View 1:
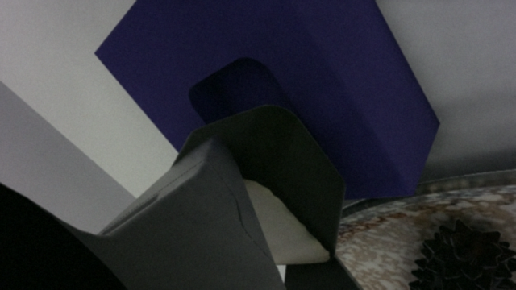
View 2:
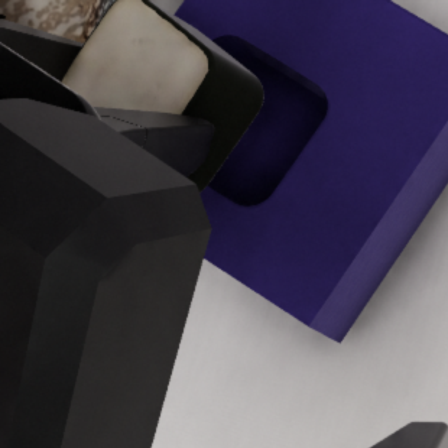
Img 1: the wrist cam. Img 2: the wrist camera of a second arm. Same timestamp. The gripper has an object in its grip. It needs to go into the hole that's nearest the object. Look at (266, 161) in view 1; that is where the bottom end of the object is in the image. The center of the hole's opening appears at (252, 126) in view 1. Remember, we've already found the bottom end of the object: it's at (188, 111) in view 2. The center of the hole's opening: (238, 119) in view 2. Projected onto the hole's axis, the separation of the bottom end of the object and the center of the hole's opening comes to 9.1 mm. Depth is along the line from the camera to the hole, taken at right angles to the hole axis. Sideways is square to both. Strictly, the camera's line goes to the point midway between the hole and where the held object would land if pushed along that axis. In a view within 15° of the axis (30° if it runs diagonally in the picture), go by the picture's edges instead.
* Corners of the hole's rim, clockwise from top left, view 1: (180, 92), (255, 48), (336, 167), (250, 180)
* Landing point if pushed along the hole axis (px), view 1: (280, 143)
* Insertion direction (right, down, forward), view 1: [0.52, -0.62, 0.58]
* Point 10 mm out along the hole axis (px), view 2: (225, 106)

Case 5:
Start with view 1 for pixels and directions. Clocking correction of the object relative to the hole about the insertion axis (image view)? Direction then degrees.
CCW 6 deg

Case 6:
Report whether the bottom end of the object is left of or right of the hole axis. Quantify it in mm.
10.5 mm right

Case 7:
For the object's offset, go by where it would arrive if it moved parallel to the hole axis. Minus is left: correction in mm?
-10.5 mm
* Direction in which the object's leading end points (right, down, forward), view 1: [0.28, -0.73, 0.63]
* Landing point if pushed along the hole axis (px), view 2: (200, 123)
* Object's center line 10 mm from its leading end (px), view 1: (257, 187)

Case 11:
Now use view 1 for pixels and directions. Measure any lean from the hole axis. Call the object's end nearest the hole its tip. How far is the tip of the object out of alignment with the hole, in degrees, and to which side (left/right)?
14 degrees, left

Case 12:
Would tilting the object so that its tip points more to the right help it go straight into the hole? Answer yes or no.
yes
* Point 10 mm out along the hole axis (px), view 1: (235, 145)
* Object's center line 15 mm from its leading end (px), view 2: (152, 94)

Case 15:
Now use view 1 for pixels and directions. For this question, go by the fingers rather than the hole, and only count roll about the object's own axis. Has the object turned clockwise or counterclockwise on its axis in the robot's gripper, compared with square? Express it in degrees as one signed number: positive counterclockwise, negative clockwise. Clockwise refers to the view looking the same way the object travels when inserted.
-6
